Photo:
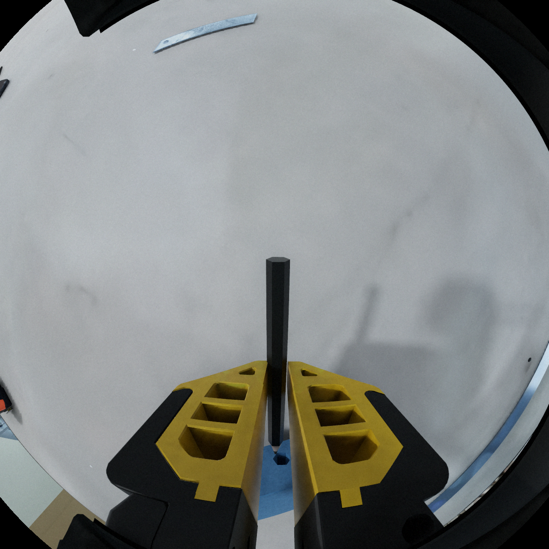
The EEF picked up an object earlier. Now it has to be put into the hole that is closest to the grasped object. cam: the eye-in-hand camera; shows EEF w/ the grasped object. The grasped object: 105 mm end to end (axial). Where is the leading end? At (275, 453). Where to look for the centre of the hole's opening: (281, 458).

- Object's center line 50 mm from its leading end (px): (276, 392)
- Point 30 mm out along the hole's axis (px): (282, 430)
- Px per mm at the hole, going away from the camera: 1.4
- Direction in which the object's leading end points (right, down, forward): [-0.01, 0.95, 0.30]
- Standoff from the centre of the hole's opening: 10.2 mm
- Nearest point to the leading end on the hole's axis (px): (282, 450)
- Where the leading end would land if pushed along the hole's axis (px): (275, 461)
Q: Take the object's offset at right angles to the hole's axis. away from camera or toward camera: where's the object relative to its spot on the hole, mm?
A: toward camera, 2.3 mm
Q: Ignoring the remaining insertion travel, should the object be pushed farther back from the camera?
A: Yes.
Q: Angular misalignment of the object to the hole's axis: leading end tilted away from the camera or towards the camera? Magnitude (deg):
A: 0 degrees
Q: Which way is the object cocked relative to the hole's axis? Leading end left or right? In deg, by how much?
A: Left, 1 degree
